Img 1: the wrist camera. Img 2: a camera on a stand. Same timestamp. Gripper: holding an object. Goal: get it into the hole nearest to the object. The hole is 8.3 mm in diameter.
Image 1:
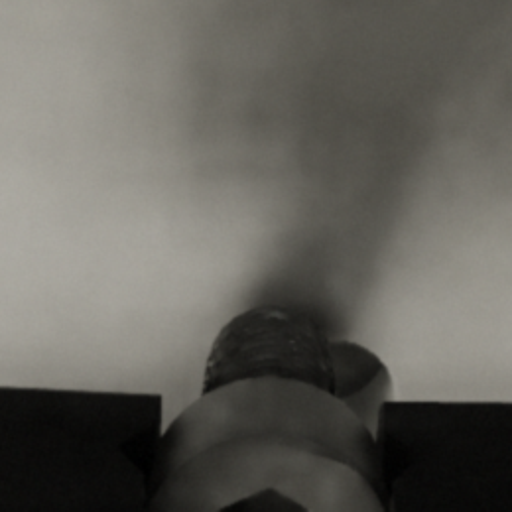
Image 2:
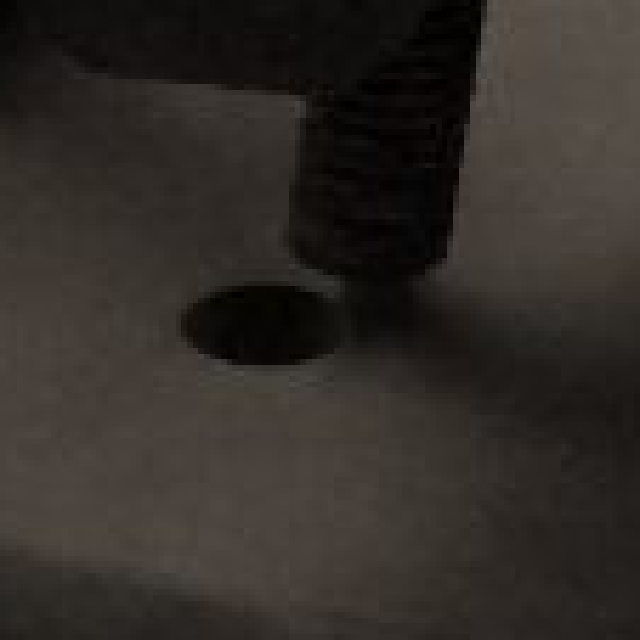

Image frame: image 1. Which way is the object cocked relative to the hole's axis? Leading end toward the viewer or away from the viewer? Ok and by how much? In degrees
Away, 7°

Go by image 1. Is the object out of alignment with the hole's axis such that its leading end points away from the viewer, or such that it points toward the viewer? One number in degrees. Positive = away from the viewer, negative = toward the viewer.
7

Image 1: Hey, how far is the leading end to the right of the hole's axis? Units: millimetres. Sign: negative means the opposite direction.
-4

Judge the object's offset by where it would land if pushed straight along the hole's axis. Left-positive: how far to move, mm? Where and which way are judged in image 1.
-4 mm

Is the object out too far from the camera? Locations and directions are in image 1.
No

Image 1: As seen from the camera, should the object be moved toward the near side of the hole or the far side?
far
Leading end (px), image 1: (270, 367)
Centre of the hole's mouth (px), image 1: (333, 402)
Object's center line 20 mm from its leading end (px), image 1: (266, 496)
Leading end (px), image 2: (366, 245)
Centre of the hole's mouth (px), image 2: (266, 322)
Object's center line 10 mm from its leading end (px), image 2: (390, 71)
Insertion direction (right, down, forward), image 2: [0.03, 0.89, 0.45]
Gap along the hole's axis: 3 mm
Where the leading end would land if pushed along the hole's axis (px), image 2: (365, 296)
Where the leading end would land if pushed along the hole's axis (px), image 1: (270, 347)

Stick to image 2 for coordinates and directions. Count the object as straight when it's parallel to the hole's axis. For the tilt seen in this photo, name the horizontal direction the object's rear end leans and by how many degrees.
Right, 6°
